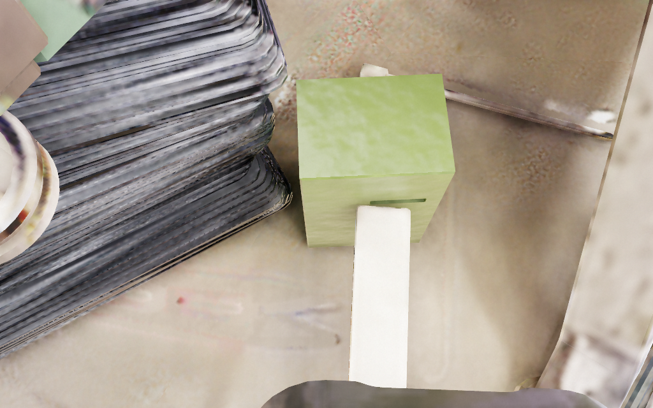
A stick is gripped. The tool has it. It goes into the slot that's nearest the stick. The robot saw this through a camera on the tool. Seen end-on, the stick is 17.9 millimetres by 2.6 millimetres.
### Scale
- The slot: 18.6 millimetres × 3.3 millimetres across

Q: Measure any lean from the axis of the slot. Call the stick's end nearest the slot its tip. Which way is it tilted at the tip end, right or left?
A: right
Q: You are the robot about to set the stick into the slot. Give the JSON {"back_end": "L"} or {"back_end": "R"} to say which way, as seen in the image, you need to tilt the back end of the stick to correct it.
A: {"back_end": "R"}
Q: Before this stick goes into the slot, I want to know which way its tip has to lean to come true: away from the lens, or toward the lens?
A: Away from the lens
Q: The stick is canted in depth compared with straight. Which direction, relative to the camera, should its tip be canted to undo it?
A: Away from the camera
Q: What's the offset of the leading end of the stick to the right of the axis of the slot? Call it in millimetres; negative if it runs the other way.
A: -5
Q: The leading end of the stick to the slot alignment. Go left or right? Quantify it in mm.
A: Right, 5 mm
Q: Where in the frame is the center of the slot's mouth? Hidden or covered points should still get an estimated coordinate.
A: [397, 201]
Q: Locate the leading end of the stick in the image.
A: [383, 207]
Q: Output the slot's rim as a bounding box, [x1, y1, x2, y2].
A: [369, 198, 426, 204]
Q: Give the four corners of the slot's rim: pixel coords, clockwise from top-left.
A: [370, 201], [426, 198], [425, 202], [369, 204]
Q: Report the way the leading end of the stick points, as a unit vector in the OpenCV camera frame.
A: [0.05, -0.98, 0.20]
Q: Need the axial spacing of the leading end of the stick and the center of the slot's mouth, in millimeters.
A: 2 mm
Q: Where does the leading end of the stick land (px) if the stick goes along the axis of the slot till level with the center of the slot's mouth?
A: [382, 202]
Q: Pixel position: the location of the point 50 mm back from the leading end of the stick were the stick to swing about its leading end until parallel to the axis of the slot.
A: [397, 363]
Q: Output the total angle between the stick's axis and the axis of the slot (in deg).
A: 11 degrees
